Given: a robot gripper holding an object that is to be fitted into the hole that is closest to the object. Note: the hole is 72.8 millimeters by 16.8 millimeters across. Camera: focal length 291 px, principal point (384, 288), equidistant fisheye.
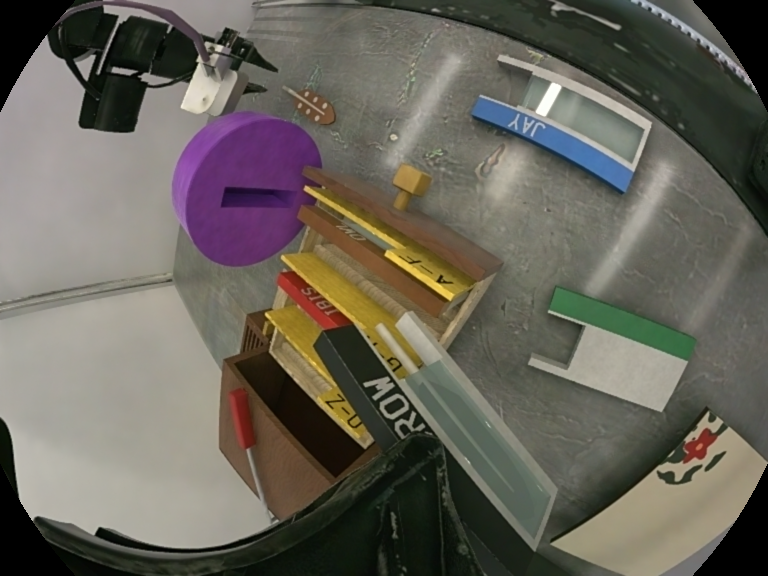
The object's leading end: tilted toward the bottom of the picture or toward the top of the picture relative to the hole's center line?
Up
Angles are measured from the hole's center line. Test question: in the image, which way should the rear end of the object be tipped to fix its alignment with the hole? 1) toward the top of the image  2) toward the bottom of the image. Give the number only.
1
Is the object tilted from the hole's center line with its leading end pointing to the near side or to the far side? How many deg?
2.8 degrees to the far side
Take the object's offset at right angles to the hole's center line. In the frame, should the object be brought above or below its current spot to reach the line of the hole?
Above
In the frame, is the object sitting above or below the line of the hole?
Below
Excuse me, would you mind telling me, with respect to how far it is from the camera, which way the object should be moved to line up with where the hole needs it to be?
Farther from the camera
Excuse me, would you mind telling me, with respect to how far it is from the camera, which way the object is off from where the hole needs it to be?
Too near the camera
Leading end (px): (369, 326)
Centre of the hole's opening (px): (261, 198)
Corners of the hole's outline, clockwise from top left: (224, 186), (297, 191), (292, 208), (220, 207)
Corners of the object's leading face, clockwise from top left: (322, 329), (412, 310), (401, 323), (311, 346)
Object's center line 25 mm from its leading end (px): (397, 364)
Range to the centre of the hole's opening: 24.8 cm
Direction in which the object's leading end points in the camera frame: [-0.57, -0.70, 0.42]
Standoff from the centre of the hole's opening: 144.4 mm
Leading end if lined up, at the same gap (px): (398, 299)
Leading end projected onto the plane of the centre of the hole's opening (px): (236, 211)
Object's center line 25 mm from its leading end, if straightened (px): (406, 356)
